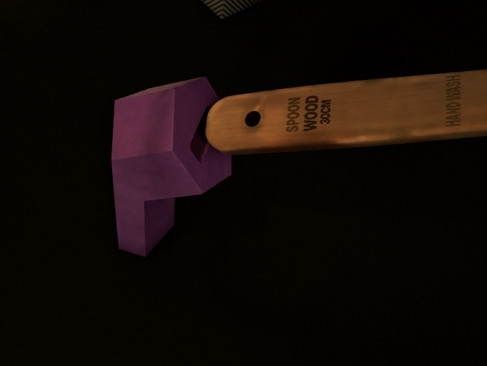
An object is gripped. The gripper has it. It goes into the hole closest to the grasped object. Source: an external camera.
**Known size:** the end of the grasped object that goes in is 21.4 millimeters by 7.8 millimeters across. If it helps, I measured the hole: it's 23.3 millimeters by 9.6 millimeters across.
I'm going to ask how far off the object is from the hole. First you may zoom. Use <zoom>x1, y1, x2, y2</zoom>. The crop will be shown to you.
<zoom>150, 0, 430, 280</zoom>
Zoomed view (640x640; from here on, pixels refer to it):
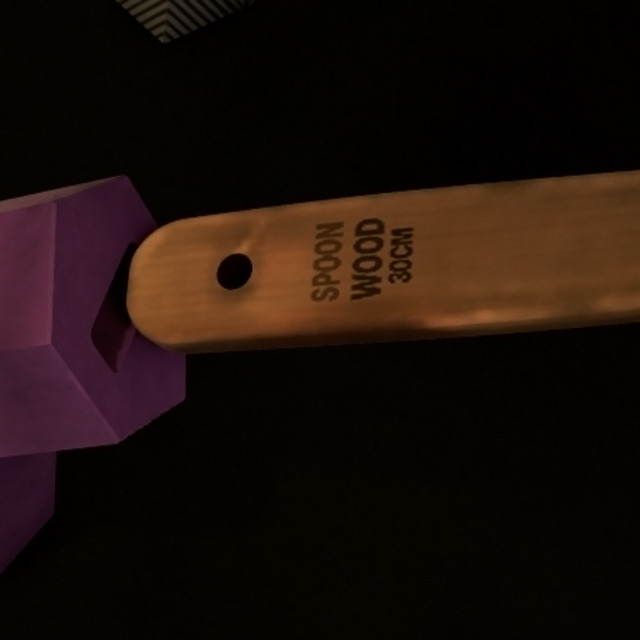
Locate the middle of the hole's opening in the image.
(124, 305)
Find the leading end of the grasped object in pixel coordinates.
(135, 291)
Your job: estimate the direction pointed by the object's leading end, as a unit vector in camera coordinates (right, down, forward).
[-0.89, 0.05, 0.45]
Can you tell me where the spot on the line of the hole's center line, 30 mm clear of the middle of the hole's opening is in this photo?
(287, 278)
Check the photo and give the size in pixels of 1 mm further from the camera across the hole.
3.3
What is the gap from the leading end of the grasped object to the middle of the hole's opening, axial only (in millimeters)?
1.3
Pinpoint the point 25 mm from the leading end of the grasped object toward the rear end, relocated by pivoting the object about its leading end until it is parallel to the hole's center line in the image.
(270, 268)
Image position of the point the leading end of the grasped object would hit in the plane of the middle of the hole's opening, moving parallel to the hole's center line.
(128, 292)
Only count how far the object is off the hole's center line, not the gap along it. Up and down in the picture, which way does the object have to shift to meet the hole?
Down
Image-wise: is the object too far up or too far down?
Too far up
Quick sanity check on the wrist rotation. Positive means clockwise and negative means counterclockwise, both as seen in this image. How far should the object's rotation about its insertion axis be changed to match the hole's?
25°
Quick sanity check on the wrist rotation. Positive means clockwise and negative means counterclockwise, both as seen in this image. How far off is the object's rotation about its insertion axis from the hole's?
-25°
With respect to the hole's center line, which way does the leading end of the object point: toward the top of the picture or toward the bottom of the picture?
Up
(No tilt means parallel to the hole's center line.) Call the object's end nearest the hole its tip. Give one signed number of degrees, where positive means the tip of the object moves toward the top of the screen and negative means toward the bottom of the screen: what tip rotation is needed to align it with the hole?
-3
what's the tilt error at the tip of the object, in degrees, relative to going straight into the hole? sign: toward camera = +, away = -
+2°
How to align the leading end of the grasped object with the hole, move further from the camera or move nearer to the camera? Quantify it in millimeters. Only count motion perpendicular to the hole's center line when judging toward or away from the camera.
2.1 mm nearer
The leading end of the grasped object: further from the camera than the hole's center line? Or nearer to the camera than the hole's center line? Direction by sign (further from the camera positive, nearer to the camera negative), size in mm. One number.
2.1
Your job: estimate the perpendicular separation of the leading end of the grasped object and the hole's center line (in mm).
3.0
